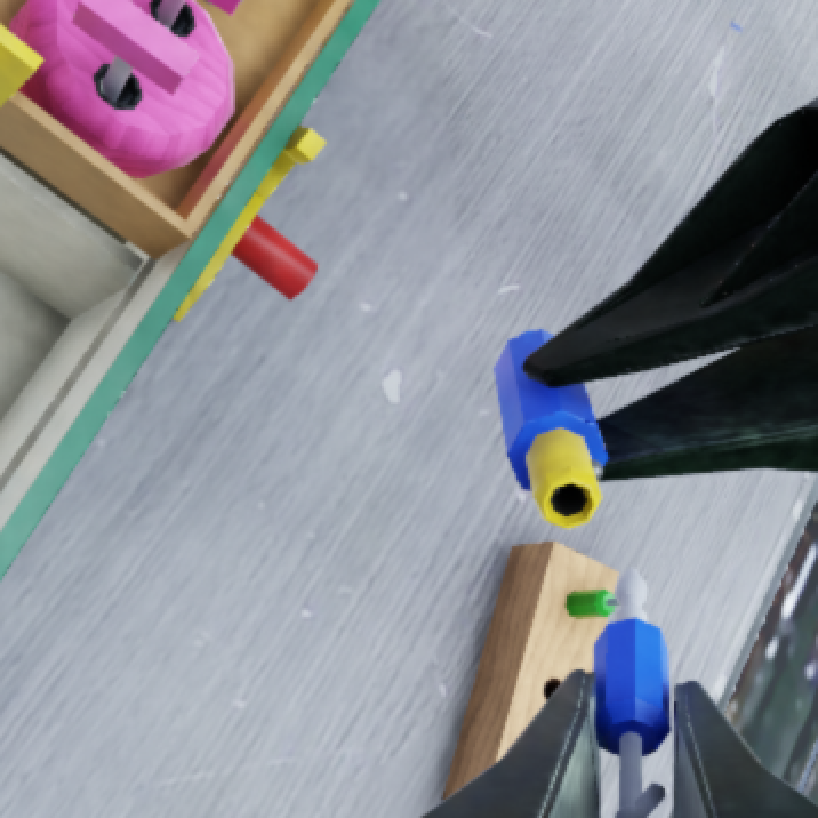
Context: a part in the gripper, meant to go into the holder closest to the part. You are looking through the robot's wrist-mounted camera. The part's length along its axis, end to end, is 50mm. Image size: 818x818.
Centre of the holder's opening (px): [569, 503]
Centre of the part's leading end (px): [631, 571]
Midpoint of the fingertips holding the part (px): [628, 668]
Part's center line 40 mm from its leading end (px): [630, 769]
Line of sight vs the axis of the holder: 30°
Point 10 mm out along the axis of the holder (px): [575, 534]
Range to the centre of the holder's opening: 20.2 cm
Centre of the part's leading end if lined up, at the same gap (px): [590, 616]
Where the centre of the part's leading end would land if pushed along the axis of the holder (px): [604, 463]
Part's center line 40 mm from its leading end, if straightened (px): [678, 760]

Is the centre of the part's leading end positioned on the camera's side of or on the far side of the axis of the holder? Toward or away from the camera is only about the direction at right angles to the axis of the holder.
Camera's side

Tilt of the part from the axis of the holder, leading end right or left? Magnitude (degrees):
Right, 8°

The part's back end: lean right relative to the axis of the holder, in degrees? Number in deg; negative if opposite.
-8
